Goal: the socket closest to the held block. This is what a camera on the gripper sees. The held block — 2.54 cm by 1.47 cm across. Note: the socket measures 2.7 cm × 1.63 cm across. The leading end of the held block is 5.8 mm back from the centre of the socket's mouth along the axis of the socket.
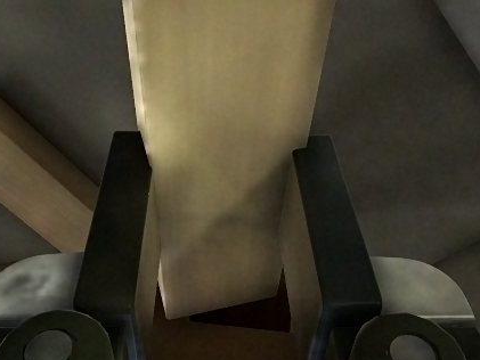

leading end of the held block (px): (215, 282)
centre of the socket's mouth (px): (237, 300)
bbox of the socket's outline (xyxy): [174, 272, 295, 333]
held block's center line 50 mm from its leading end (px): (220, 107)
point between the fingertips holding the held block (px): (221, 180)
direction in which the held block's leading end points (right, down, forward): [-0.03, 0.64, 0.77]
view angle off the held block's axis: 33.1 deg
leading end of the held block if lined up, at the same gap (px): (238, 282)
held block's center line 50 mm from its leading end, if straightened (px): (215, 71)
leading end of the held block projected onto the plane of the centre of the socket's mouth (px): (214, 300)
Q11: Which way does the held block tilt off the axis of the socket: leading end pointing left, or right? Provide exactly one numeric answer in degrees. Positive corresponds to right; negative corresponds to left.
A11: -1.2
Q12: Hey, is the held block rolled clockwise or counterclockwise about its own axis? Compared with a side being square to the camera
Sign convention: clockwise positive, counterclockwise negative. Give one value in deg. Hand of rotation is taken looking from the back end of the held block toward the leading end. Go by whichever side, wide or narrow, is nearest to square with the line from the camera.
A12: -15.8
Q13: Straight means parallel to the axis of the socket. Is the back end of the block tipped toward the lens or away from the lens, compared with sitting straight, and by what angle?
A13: Toward the lens, 13.9°
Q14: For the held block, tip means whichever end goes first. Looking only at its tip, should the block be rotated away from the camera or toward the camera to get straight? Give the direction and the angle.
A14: Toward the camera, 13.9°
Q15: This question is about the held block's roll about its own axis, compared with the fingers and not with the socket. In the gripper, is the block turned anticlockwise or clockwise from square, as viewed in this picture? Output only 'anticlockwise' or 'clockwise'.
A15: anticlockwise
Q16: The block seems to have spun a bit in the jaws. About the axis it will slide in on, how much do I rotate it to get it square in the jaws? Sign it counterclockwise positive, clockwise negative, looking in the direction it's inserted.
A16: -14.1°
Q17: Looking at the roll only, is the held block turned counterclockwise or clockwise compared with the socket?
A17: counterclockwise
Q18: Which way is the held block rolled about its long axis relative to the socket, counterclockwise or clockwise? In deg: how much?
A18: counterclockwise, 23.2 deg
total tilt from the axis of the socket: 14.0 deg
